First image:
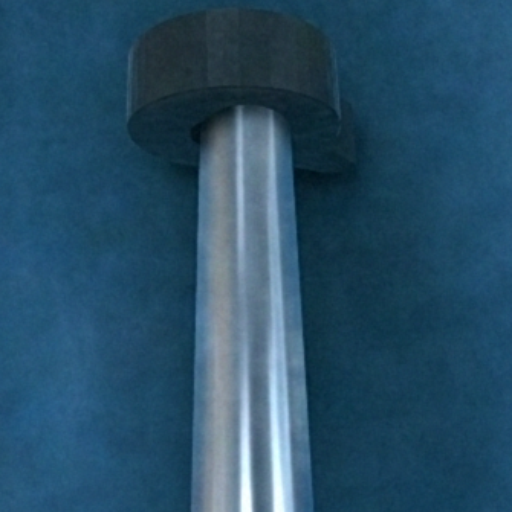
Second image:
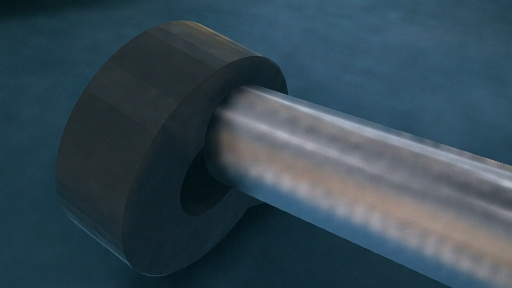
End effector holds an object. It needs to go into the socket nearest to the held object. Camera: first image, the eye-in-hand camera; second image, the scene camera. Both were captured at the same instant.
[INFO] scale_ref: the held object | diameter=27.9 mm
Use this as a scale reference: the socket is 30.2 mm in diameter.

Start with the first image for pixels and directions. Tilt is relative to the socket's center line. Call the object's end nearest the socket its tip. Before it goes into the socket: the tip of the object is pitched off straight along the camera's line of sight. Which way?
Away from the lens

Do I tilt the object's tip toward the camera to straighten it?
Yes.

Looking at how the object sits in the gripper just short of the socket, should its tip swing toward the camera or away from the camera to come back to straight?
Its tip should swing 13° toward the camera.

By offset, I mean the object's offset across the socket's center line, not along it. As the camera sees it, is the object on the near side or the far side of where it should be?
the near side

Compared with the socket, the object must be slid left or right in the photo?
Left

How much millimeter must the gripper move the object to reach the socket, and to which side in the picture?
3.6 mm to the left

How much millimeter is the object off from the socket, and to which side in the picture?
3.6 mm to the right
